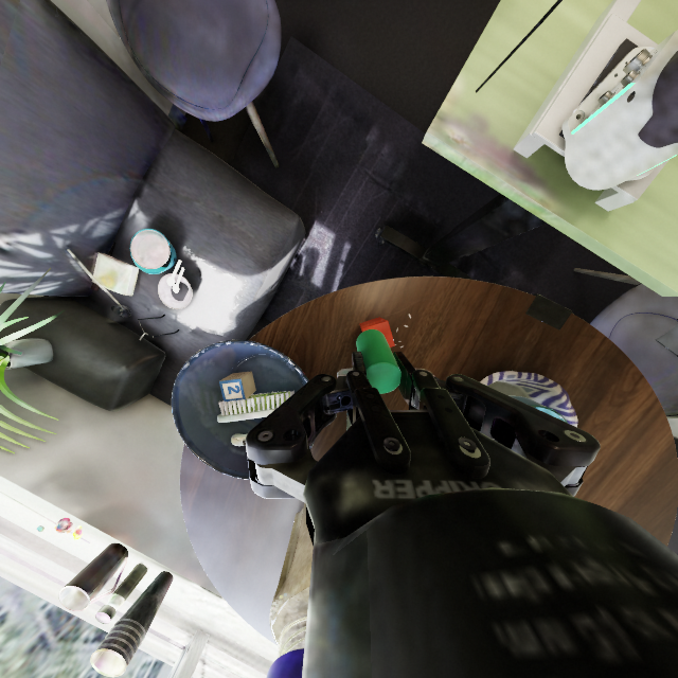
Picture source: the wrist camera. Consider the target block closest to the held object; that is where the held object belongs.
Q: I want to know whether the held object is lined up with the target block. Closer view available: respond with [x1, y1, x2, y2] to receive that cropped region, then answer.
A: [300, 290, 410, 400]
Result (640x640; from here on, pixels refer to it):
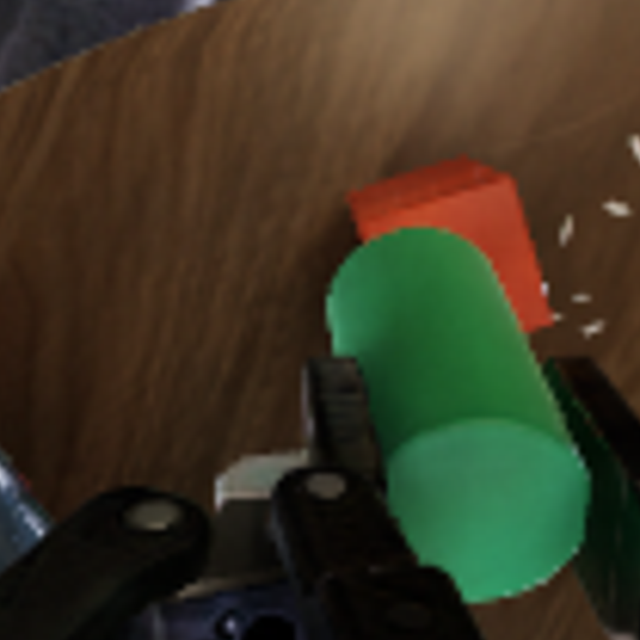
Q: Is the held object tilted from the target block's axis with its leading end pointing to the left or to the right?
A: Left
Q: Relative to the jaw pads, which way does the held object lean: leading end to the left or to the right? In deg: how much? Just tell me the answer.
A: Right, 0.1°
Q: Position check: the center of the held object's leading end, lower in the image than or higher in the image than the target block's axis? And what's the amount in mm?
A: Lower, 2.1 mm
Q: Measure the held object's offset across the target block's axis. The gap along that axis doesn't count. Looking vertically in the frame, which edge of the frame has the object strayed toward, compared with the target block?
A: The bottom edge
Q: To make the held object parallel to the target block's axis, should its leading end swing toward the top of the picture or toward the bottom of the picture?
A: Down
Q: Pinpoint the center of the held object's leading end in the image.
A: [412, 301]
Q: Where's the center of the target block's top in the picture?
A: [457, 273]
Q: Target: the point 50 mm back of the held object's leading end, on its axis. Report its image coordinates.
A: [464, 476]
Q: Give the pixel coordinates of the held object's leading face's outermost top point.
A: [418, 222]
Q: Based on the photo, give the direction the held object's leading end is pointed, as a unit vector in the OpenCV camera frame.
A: [0.00, -0.45, 0.89]
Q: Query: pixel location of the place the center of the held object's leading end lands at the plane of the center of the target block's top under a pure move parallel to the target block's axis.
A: [403, 283]
